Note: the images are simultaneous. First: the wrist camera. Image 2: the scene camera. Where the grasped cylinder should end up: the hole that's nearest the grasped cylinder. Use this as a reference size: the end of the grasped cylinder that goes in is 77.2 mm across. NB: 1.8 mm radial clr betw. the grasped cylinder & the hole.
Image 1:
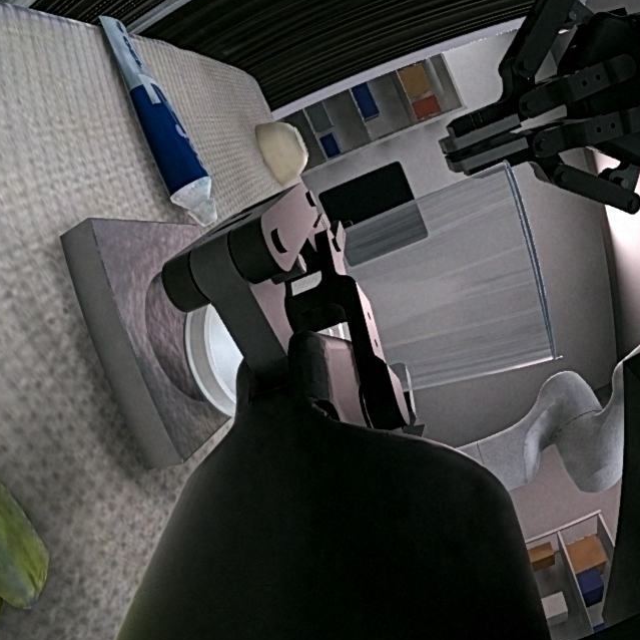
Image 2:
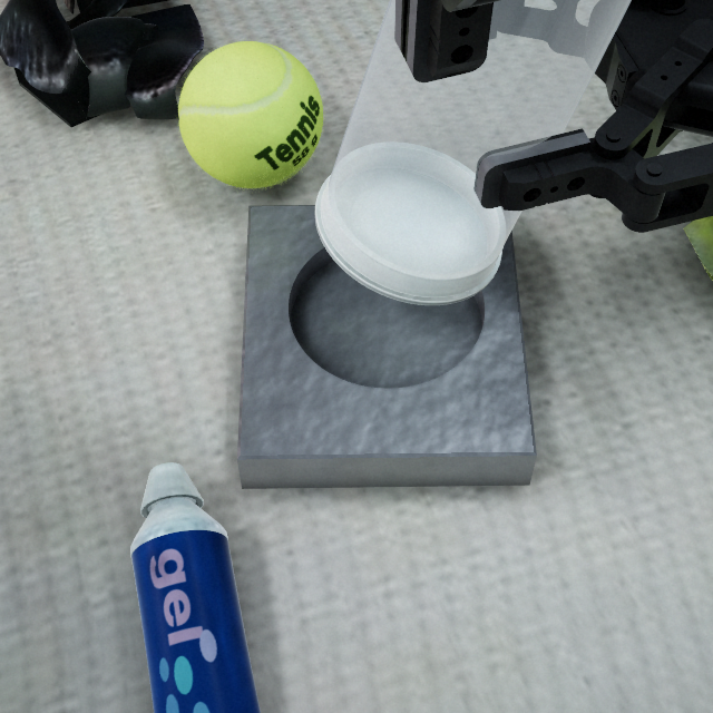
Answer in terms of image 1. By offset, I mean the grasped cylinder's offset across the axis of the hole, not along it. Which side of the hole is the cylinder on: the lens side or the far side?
the lens side

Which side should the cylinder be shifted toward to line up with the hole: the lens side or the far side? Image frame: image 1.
the far side

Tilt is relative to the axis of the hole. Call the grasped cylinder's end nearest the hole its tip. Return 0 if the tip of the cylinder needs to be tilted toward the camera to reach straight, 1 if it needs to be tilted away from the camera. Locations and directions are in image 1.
0

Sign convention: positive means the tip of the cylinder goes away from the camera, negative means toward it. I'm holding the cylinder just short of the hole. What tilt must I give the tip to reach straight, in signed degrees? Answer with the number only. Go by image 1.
-15

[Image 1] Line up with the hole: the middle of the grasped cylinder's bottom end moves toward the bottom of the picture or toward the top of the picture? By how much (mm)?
15.5 mm up

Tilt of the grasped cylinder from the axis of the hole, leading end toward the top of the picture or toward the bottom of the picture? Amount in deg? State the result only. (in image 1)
4° up

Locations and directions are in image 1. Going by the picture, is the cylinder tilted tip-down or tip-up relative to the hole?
tip-up
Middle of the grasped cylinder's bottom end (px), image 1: [238, 346]
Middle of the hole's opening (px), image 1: [191, 334]
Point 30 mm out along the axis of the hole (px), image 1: [234, 317]
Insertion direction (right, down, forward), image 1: [-0.91, 0.36, 0.19]
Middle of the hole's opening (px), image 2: [386, 305]
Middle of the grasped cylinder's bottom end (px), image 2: [408, 230]
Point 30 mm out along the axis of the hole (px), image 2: [388, 260]
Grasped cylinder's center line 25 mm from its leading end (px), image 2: [427, 186]
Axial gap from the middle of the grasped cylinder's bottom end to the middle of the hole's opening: 29.8 mm
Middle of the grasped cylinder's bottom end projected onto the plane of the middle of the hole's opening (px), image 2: [405, 276]
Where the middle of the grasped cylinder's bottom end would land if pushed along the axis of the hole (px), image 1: [194, 361]

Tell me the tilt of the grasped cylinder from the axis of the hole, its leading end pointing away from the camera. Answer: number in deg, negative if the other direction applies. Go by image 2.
-5

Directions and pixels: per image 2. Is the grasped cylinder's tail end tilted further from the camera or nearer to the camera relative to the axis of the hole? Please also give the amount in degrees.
5° further

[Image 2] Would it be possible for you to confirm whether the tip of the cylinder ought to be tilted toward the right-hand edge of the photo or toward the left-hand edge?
It ought to be tilted toward the right-hand edge.
